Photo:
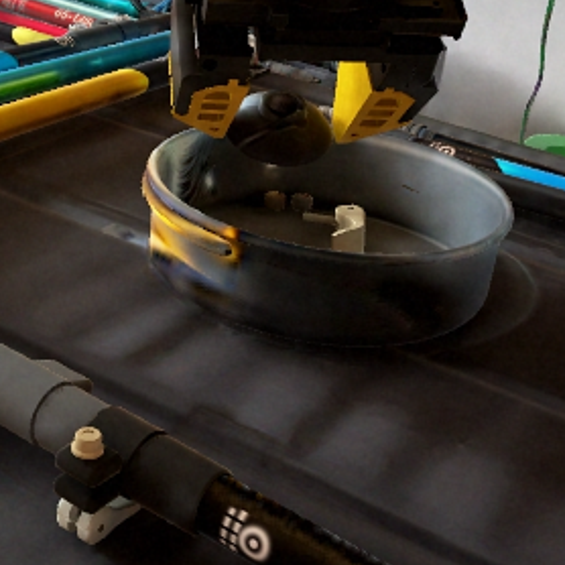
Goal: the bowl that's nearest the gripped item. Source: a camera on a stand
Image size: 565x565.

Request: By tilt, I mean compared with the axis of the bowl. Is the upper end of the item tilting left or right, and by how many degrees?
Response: Right, 3.8 degrees
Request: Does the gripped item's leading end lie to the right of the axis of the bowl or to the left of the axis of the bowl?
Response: Left
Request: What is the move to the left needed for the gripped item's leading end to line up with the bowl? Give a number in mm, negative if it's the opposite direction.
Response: -25
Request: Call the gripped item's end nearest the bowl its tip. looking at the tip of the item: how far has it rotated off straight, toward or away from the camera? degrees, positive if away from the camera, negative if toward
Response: +20.4°
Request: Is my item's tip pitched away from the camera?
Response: Yes.
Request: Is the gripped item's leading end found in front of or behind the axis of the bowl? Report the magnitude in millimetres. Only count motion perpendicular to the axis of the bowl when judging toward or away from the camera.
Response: Can't tell exactly from this view: somewhere between 14 mm behind and 25 mm behind. I'd look again from closer, or from another side.
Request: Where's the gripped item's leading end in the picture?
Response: (278, 130)
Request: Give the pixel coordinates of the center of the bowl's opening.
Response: (329, 178)
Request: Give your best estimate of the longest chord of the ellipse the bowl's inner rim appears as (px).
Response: 352 px
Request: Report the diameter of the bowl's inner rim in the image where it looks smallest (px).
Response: 122 px
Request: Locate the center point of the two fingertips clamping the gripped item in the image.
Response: (277, 128)
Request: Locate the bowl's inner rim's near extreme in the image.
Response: (324, 248)
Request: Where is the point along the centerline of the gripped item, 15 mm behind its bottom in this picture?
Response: (283, 104)
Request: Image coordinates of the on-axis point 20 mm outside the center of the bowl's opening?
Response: (336, 134)
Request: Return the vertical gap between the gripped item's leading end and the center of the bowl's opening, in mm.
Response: 12 mm
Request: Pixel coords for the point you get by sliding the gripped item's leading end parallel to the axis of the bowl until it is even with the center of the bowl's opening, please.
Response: (274, 156)
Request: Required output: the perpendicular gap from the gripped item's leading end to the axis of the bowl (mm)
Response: 30 mm
